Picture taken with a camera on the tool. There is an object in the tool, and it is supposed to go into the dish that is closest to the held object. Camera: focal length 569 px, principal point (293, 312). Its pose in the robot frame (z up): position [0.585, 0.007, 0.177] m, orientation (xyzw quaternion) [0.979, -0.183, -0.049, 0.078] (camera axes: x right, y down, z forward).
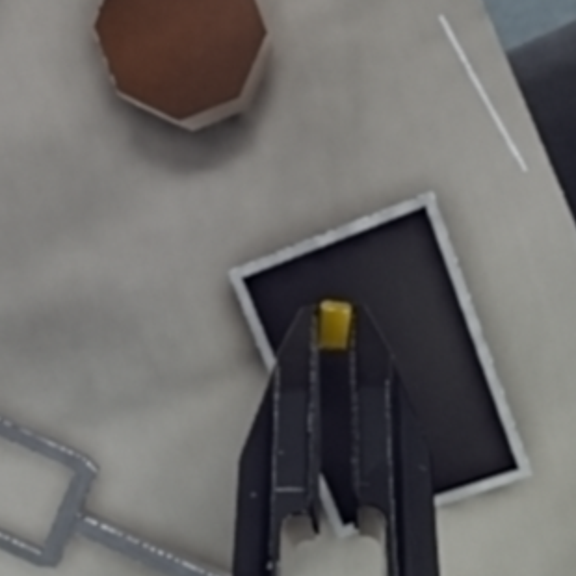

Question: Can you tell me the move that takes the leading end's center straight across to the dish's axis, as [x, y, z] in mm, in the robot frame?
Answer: [6.3, -24.0, 0.0]
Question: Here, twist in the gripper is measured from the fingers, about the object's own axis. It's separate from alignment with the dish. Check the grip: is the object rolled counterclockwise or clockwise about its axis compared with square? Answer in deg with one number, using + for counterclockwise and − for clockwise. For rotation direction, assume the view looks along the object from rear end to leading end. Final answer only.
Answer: -9
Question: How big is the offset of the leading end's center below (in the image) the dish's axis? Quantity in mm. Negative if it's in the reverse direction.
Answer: -20.0
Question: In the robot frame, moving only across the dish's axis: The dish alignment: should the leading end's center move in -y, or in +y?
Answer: -y
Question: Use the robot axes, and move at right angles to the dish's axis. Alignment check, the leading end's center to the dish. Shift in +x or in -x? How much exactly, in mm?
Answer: 6.3 mm +x
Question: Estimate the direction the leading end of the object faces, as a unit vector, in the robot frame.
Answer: [0.02, 0.01, -1.00]
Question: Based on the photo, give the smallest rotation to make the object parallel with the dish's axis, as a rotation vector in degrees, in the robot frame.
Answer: [-1, 1, 0]
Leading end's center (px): (334, 322)
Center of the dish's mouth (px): (382, 375)
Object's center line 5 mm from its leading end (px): (334, 326)
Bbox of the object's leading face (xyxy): [317, 300, 352, 344]
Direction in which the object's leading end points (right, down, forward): [0.08, -0.19, 0.98]
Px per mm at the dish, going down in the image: 3.2
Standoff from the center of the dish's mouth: 20.6 mm
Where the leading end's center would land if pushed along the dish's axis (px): (334, 309)
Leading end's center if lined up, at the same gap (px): (388, 396)
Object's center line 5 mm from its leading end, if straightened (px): (334, 326)
